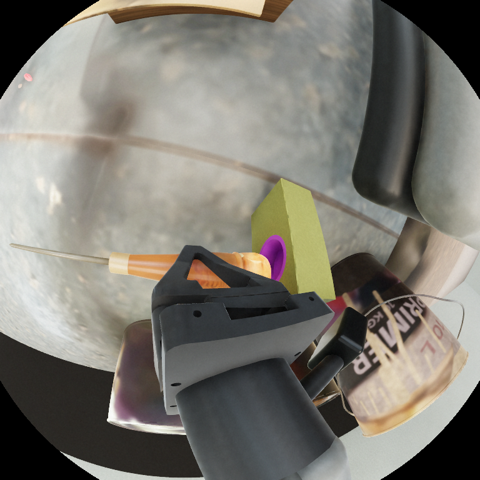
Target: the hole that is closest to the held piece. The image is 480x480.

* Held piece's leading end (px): (263, 274)
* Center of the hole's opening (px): (269, 261)
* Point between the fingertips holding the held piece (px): (189, 263)
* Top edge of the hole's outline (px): (274, 239)
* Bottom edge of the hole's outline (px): (265, 284)
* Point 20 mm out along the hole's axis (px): (249, 257)
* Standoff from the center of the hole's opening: 1 mm
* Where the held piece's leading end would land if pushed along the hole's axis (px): (264, 274)
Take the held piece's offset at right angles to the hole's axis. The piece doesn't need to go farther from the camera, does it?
No, it doesn't.
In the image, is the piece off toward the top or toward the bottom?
Bottom
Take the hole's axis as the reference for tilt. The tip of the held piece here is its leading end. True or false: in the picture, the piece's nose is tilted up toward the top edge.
True
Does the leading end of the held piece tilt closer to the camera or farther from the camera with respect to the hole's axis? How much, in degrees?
Farther, 1°
